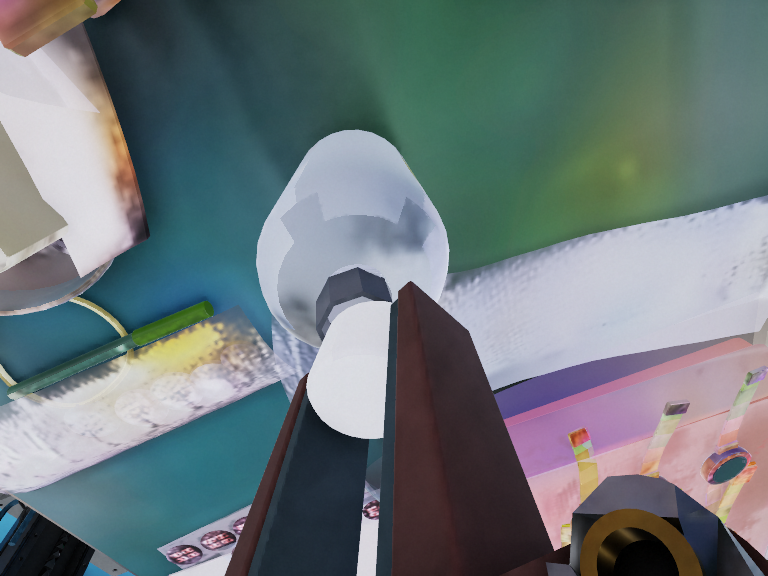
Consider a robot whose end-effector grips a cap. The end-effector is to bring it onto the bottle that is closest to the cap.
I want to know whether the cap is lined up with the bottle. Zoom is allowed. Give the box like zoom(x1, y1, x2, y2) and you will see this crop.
zoom(290, 220, 470, 400)
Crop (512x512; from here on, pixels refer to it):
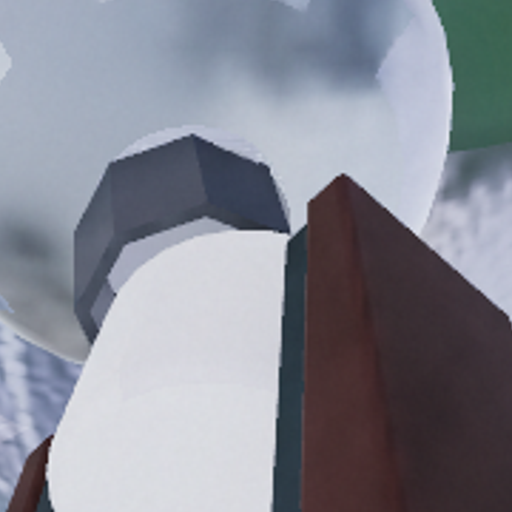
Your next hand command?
Tilt the cap's rear end 11° right, pivoting on its leading end. Shift the cap 4.0 mm left and 2.0 mm to the near side. Then push it straight on.
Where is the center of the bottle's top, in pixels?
[198, 309]
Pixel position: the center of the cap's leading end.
[252, 360]
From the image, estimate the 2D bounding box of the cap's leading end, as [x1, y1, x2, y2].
[101, 230, 405, 474]
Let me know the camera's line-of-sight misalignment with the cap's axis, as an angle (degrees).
38°
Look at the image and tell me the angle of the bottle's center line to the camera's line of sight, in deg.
34°
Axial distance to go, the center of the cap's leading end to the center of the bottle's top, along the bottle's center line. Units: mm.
7.0 mm
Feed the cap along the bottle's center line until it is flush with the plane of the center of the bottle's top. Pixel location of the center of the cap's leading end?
[242, 317]
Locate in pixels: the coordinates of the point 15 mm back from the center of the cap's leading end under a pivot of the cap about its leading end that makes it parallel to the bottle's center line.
[278, 472]
